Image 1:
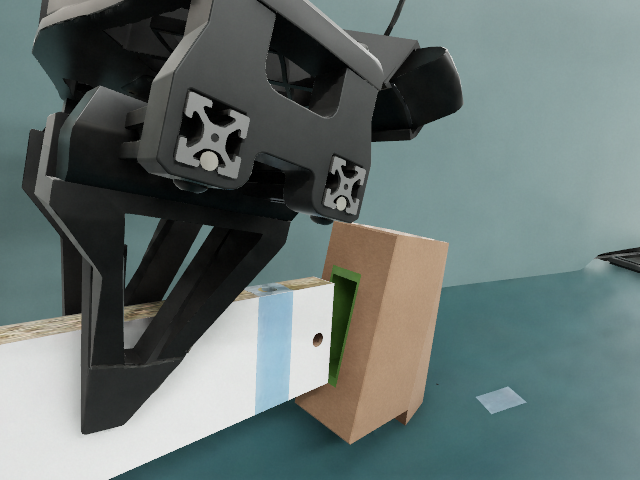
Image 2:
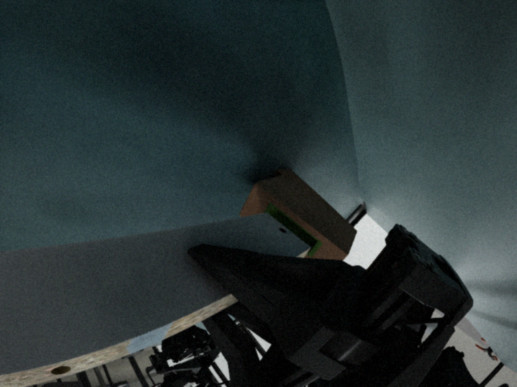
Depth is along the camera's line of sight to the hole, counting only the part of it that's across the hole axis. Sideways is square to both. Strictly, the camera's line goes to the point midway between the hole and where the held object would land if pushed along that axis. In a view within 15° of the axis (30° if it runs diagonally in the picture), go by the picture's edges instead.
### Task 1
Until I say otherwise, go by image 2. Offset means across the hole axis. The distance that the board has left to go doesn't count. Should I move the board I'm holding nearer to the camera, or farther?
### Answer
I should move it nearer.
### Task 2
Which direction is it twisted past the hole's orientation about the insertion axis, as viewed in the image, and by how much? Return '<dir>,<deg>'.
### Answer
counterclockwise,4
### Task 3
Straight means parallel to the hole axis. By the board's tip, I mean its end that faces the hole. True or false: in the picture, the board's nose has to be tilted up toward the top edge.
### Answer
True
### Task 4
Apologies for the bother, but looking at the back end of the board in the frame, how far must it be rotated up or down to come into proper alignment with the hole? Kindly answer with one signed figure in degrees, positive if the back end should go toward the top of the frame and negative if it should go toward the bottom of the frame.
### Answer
-9°
